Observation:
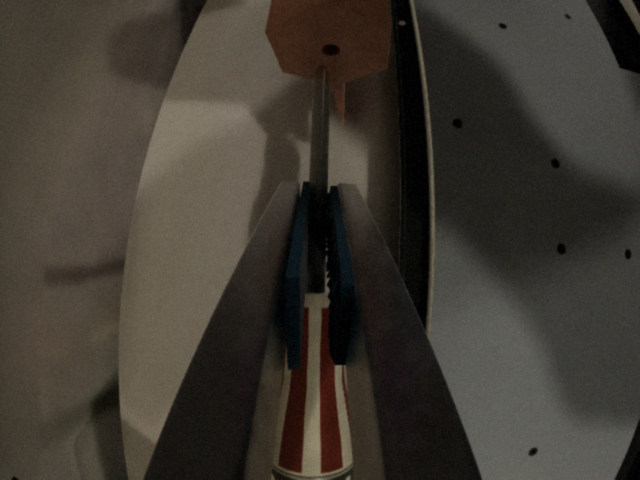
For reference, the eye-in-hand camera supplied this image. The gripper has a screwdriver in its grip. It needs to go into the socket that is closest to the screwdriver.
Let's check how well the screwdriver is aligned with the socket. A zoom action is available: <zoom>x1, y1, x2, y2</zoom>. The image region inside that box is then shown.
<zoom>260, 10, 390, 140</zoom>
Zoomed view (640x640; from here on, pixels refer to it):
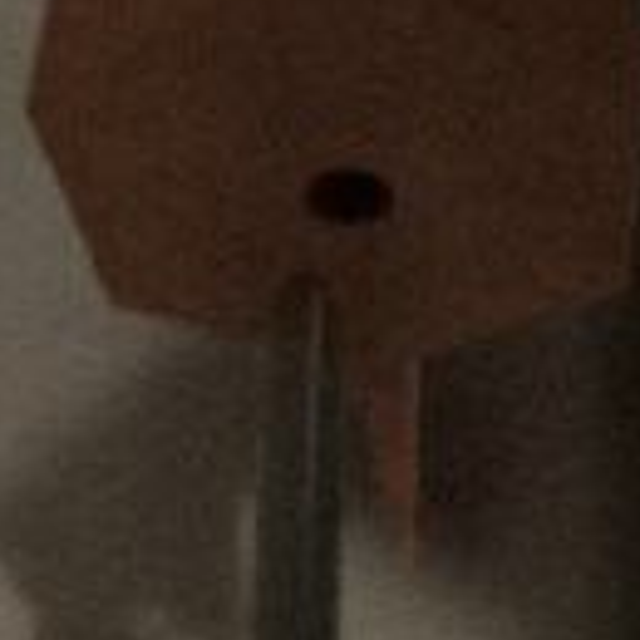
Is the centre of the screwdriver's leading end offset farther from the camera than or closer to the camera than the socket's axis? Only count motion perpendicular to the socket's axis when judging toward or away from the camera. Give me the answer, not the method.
farther
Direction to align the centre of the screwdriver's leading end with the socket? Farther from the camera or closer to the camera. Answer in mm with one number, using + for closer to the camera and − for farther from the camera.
2
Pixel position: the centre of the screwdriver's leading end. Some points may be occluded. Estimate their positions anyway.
(307, 244)
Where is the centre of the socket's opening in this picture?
(349, 197)
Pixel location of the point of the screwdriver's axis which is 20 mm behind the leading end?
(297, 470)
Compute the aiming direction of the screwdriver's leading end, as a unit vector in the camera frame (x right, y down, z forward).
[0.03, -0.99, 0.10]
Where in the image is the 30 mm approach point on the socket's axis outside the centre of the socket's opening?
(336, 547)
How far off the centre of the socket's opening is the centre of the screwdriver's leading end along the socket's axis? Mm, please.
3 mm
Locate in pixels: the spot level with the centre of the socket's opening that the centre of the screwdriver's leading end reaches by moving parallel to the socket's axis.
(308, 211)
